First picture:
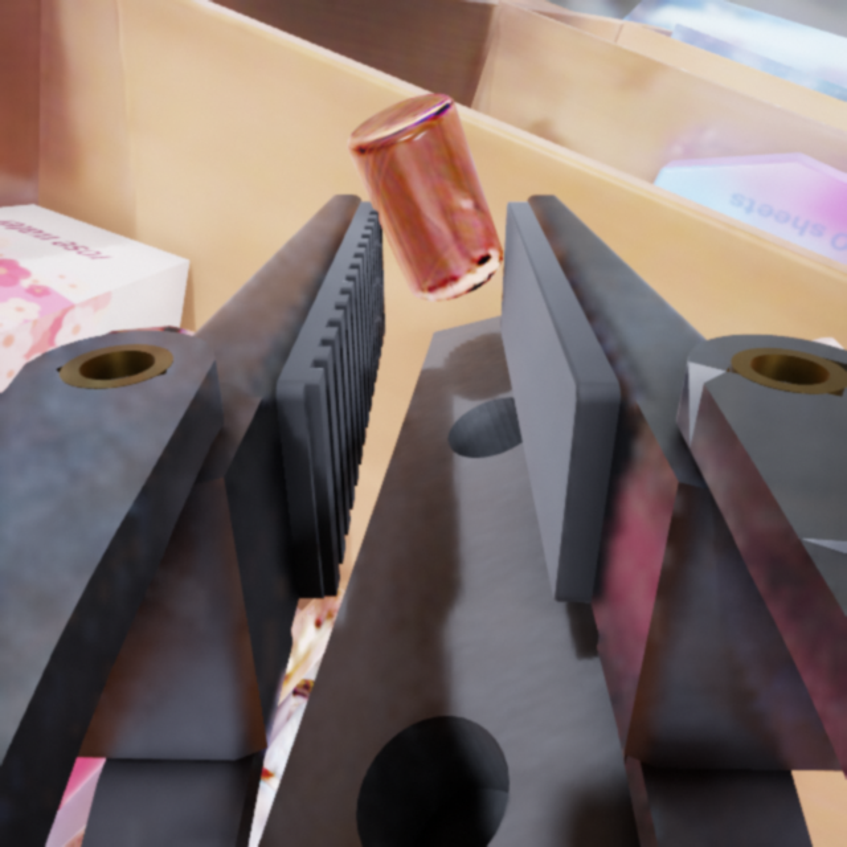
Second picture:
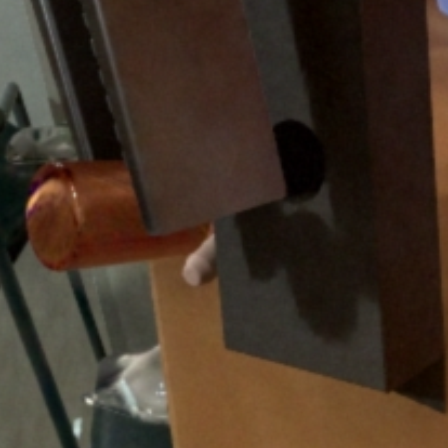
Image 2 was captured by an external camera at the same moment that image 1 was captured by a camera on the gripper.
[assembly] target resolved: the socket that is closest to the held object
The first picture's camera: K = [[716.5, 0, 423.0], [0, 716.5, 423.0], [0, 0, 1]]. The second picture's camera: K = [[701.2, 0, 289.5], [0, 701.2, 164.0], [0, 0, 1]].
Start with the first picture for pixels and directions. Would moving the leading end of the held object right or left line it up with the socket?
Left
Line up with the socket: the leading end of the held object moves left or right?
Left
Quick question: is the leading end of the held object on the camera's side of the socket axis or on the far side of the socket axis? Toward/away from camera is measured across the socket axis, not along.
Far side
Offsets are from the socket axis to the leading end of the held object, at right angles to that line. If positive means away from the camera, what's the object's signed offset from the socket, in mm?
+3.5 mm
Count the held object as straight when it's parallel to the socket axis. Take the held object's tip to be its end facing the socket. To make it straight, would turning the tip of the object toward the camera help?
Yes
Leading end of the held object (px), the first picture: x=456, y=273
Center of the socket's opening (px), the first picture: x=493, y=426
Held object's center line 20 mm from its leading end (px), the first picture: x=409, y=150
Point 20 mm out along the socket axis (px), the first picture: x=454, y=323
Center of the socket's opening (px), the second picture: x=292, y=162
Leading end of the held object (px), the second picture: x=184, y=208
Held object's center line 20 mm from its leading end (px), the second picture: x=77, y=214
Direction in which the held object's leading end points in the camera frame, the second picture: [0.67, 0.00, 0.74]
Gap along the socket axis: 26.0 mm
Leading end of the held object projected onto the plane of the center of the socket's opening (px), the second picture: x=286, y=183
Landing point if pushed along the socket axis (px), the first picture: x=506, y=409
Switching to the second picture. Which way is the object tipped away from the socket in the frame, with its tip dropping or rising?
dropping
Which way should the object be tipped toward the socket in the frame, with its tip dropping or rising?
rising
